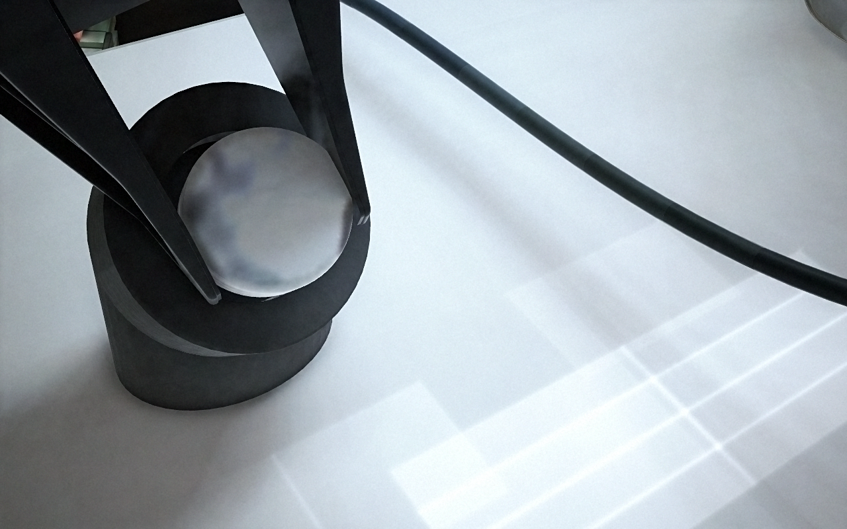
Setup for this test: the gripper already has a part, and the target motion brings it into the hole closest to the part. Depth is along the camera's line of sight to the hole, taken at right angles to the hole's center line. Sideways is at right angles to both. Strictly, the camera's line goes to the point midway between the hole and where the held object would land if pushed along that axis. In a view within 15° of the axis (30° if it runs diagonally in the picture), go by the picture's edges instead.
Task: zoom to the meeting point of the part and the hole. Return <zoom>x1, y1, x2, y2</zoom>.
<zoom>50, 70, 410, 430</zoom>
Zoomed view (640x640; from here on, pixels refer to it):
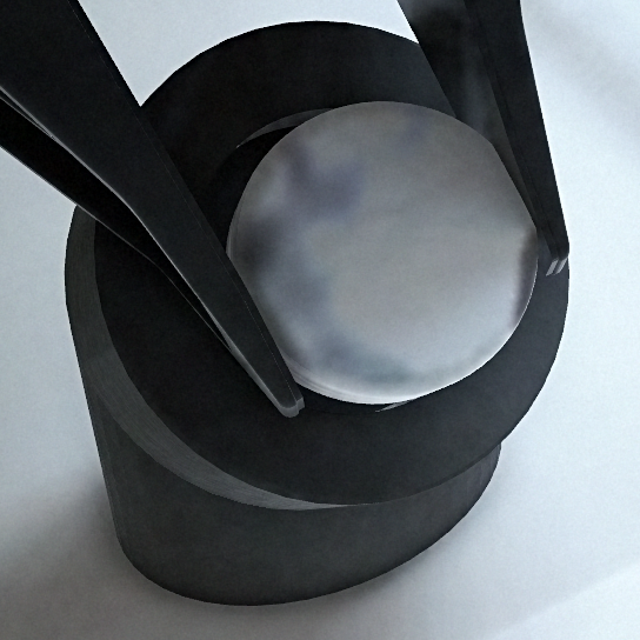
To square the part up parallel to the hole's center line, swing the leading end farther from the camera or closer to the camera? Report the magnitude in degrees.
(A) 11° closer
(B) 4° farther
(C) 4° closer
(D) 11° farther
A
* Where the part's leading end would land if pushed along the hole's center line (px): [354, 272]
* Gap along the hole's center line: 8.8 mm
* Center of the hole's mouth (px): [349, 259]
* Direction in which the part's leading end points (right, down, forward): [-0.29, 0.07, 0.95]
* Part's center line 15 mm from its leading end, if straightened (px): [409, 246]
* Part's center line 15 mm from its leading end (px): [387, 249]
